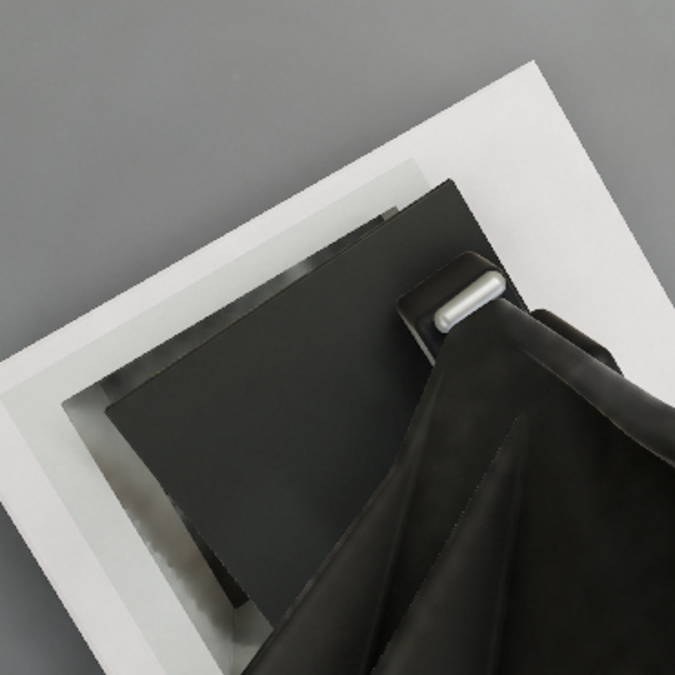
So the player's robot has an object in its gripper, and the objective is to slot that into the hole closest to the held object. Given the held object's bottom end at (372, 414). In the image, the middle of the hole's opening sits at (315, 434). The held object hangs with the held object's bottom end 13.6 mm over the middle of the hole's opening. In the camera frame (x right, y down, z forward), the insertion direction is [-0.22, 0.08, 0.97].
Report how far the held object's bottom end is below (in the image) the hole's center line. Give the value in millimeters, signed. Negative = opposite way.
-6
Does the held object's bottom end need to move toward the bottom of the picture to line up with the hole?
Yes
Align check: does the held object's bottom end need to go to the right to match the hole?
No
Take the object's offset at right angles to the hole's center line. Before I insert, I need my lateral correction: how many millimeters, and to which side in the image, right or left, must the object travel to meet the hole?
10 mm, left
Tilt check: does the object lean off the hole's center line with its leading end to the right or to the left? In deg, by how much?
Left, 7°
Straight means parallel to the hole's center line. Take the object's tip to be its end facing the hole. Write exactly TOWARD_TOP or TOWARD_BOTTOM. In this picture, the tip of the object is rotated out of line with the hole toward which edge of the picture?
TOWARD_TOP
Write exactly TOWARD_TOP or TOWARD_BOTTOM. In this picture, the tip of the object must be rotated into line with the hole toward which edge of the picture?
TOWARD_BOTTOM
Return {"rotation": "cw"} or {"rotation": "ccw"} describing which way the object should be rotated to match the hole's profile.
{"rotation": "cw"}
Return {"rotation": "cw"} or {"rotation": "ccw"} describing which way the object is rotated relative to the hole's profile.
{"rotation": "ccw"}
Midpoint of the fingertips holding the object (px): (551, 364)
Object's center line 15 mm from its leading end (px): (392, 448)
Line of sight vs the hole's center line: 14°
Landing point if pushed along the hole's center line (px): (364, 399)
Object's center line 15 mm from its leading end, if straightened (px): (382, 433)
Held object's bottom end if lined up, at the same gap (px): (319, 452)
